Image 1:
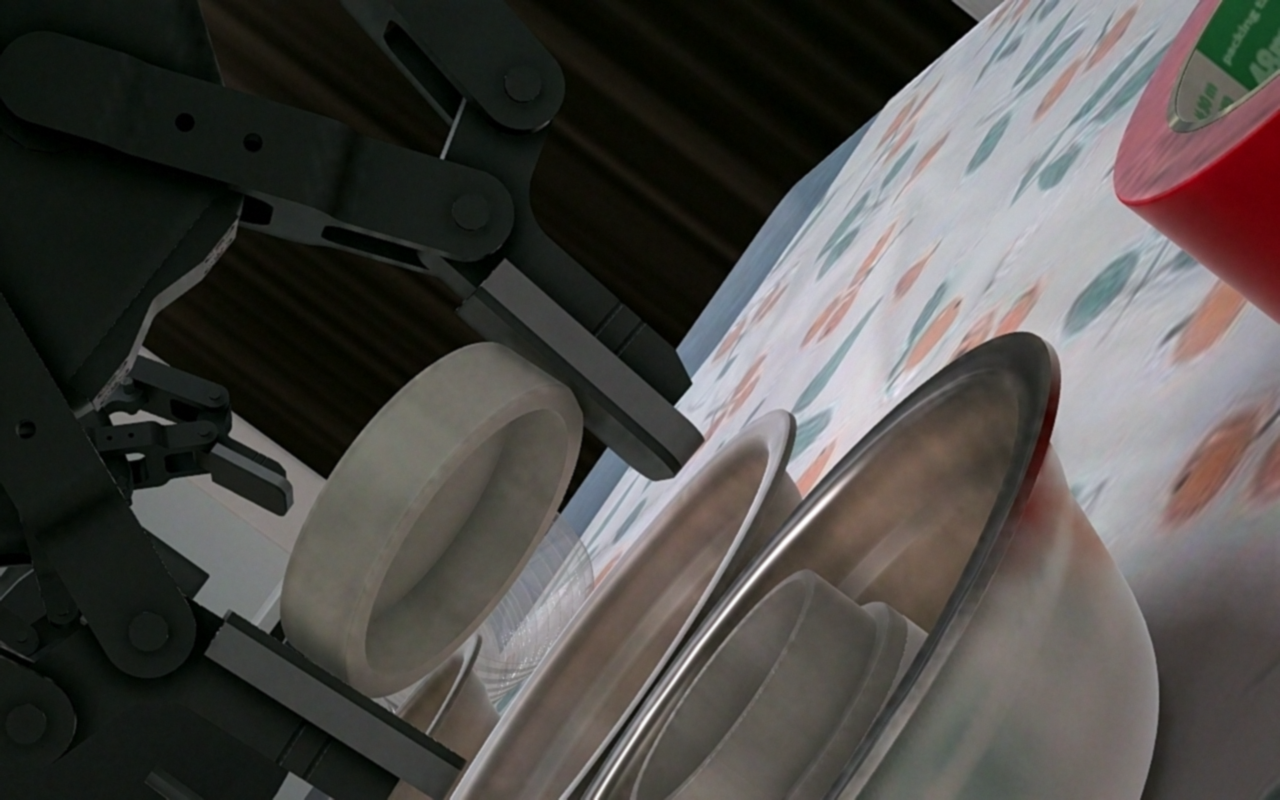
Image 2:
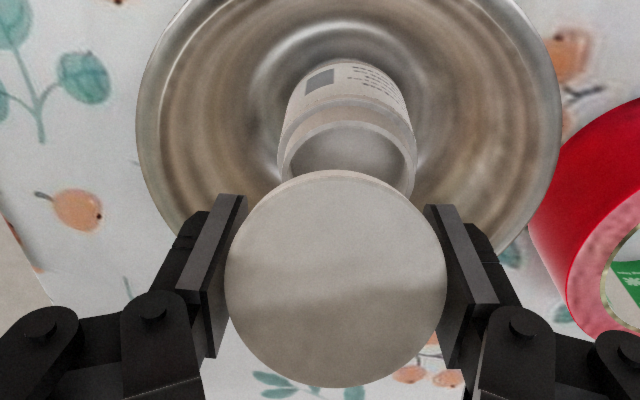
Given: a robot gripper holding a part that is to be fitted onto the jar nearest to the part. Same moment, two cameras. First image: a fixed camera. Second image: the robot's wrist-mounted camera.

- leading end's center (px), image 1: [470, 544]
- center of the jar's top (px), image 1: [719, 692]
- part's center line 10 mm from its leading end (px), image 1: [414, 505]
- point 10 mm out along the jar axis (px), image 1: [662, 650]
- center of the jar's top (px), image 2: [347, 181]
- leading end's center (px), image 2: [334, 270]
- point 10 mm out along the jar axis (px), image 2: [348, 199]
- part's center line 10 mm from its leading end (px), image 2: [335, 284]
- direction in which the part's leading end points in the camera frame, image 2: [0.00, -0.18, 0.98]
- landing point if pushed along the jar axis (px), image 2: [335, 183]
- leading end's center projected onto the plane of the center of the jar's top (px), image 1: [705, 716]

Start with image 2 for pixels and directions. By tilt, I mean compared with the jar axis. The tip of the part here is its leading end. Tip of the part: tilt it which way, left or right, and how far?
2.4° to the right

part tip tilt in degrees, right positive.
-2.4

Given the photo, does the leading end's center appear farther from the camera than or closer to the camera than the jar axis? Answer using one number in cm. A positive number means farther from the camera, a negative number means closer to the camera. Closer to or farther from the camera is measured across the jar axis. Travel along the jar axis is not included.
0.05

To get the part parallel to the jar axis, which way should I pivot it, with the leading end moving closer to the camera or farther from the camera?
closer

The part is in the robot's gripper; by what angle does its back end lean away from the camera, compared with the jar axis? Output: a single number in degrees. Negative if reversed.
-24.3

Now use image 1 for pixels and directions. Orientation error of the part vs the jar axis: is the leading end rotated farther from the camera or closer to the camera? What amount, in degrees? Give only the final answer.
24.4° closer
